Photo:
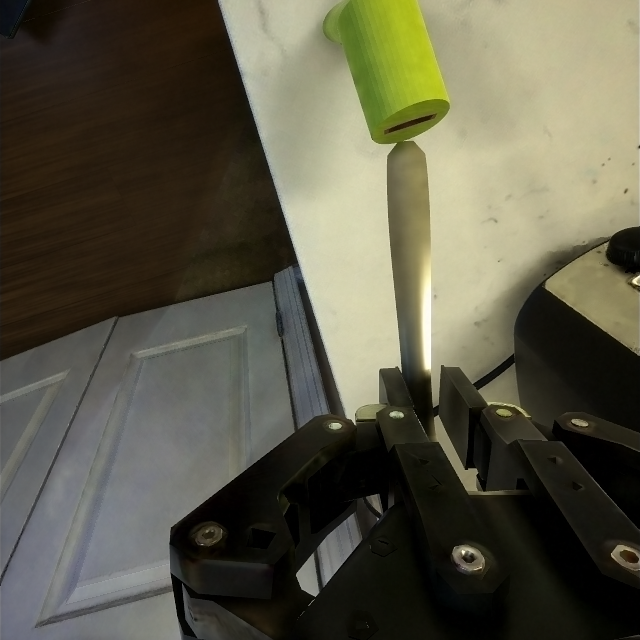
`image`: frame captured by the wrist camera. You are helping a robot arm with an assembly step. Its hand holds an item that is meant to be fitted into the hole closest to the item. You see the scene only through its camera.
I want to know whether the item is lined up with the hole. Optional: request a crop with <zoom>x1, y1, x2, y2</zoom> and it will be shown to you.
<zoom>320, 40, 530, 250</zoom>
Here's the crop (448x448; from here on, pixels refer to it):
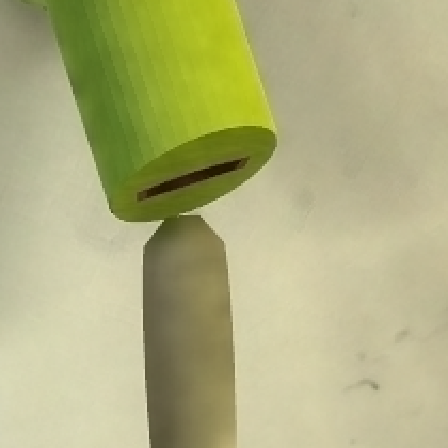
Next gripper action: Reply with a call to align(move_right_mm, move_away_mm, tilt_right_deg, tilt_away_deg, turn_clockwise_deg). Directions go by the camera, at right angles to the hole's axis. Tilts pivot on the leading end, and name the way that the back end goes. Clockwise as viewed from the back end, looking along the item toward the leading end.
align(4.1, 0.5, 13, 9, 0)
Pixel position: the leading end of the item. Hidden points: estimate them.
(182, 217)
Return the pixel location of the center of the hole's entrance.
(192, 178)
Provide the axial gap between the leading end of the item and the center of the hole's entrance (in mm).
6.7
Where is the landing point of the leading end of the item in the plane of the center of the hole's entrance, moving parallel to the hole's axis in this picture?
(172, 186)
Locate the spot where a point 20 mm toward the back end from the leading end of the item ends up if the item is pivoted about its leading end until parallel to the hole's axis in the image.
(212, 313)
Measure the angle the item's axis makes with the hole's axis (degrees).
16.0
